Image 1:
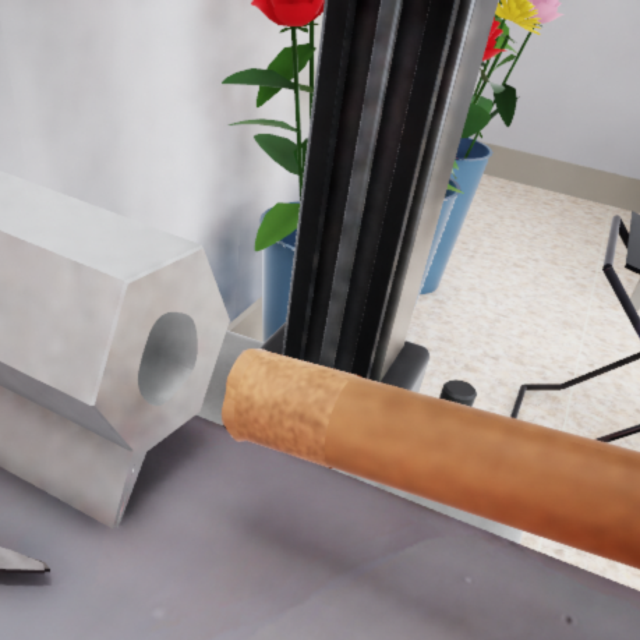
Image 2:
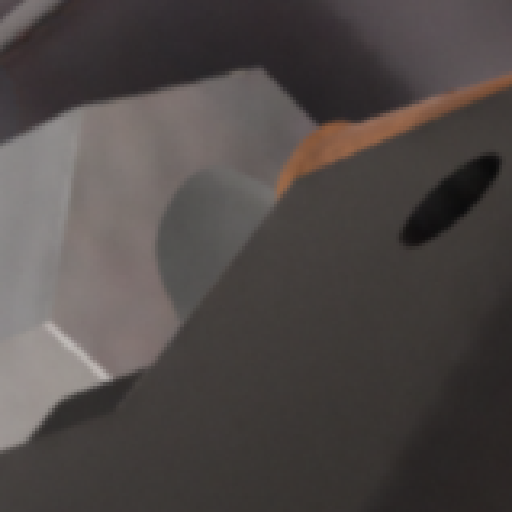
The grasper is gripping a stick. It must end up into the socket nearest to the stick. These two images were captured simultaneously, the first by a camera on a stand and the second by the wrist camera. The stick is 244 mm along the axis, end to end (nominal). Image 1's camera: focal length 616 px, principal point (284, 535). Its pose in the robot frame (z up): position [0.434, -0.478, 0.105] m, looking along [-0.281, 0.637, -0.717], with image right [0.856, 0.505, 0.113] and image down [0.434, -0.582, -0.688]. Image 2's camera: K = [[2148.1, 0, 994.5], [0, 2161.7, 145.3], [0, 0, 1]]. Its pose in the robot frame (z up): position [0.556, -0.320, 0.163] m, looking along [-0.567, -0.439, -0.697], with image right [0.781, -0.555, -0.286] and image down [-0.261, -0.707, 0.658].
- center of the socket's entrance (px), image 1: (169, 358)
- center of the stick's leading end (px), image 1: (244, 392)
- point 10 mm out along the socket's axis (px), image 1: (208, 375)
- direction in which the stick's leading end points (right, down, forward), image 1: [-0.87, -0.34, 0.37]
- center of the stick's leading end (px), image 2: (352, 221)
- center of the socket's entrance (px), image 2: (239, 262)
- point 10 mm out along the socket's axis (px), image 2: (295, 240)
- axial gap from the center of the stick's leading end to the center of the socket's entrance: 19 mm
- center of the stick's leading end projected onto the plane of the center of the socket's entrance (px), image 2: (242, 264)
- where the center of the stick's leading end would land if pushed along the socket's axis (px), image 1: (168, 359)
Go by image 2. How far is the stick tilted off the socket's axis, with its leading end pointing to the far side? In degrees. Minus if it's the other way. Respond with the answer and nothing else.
7
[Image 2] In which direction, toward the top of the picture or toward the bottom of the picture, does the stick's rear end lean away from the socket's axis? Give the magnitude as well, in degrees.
3° down
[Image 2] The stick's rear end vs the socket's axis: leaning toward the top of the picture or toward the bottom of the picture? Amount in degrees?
3° down
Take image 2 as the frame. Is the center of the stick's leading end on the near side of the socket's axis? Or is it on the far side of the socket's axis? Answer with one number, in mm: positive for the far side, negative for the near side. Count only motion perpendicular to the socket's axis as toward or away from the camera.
0
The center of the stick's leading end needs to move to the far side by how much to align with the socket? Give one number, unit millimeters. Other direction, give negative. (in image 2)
0
